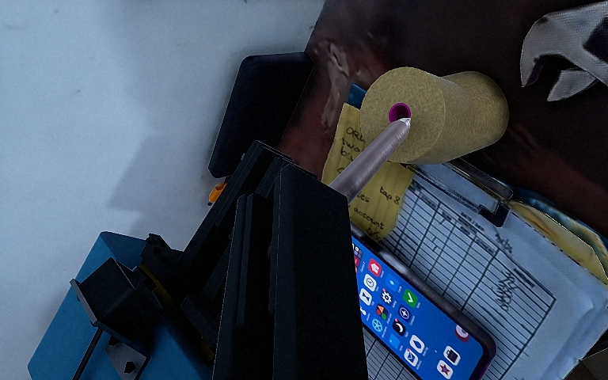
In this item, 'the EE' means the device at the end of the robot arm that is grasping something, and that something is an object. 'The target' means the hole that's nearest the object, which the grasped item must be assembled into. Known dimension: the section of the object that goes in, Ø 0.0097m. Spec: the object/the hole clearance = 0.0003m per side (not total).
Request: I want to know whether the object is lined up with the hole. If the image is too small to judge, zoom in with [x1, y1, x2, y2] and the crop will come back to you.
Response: [370, 60, 470, 160]
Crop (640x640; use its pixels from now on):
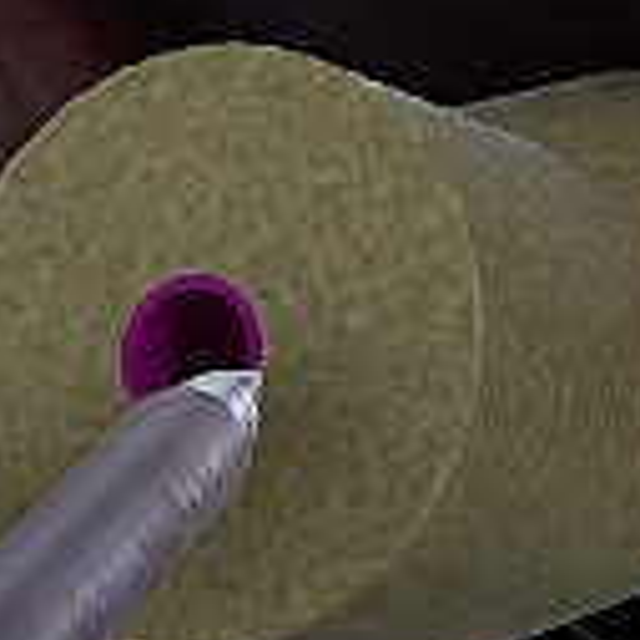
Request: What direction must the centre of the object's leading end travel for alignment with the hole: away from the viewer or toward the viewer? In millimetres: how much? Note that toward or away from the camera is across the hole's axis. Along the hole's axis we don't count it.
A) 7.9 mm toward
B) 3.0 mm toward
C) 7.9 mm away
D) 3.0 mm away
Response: C
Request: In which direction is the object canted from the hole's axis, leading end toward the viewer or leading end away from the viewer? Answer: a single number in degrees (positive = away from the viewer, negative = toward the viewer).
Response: 17
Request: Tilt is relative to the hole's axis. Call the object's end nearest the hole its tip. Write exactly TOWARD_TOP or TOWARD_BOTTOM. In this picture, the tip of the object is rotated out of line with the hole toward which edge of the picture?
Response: TOWARD_TOP
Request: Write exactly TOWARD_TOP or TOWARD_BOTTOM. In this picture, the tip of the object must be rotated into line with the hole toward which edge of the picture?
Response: TOWARD_BOTTOM
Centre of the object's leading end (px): x=254, y=375
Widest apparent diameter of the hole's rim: 132 px
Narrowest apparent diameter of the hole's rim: 113 px
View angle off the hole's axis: 29°
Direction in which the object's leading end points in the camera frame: [0.42, -0.38, 0.82]
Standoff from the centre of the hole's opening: 3.4 mm
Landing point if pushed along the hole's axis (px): x=274, y=379
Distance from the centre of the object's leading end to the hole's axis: 8.0 mm
